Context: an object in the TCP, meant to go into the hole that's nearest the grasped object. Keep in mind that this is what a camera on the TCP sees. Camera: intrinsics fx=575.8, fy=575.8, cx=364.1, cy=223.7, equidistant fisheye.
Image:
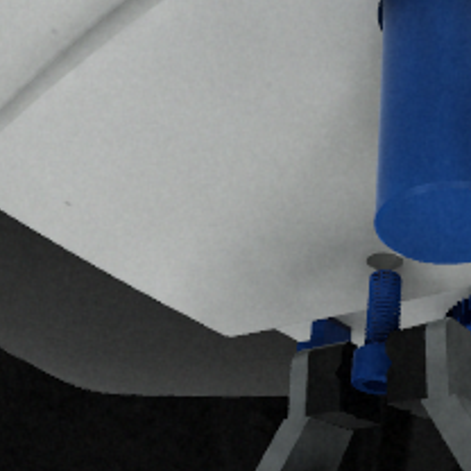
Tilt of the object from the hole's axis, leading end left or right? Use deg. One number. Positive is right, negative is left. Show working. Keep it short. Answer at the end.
Leading end at [385, 277]
20 mm back along its center line: [381, 352]
If it were straight, that would be at [383, 354]
The difference has a component of 2.3 px left
At about 4.33 px/mm, that's 2.3 / 4.33 = 0.5 mm
Its tail end leans asin(0.5 / 20) = 1° that way, so its leading end points right
=> 1

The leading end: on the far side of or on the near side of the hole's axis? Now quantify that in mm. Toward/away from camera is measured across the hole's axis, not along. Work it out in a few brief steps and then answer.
Leading end at [385, 277], hole at [384, 262]
Gap along the axis ≈ 2.6 mm
Pushed straight in, it lands at [386, 268]
Its miss has a component of 6.5 px to the far side
Scale that way ≈ 1.92 px/mm
Offset = 6.5 / 1.92 = 3.4 mm
=> 3.4 mm to the far side

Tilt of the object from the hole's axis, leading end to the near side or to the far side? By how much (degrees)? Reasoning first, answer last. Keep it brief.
If it were straight, the object would be seen about 63° from end-on
It's seen about 60° from end-on
Its tail end leans 63 - 60 = 3° to the near side, so its leading end points to the far side
=> 3° to the far side

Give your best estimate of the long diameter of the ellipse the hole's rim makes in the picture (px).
37

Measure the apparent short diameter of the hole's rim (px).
18

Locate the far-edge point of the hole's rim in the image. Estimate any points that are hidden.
[384, 270]

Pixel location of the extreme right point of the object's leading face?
[402, 278]

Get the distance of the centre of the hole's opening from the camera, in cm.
14.1 cm

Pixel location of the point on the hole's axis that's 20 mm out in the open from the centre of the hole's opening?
[382, 338]

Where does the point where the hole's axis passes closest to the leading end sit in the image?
[384, 271]
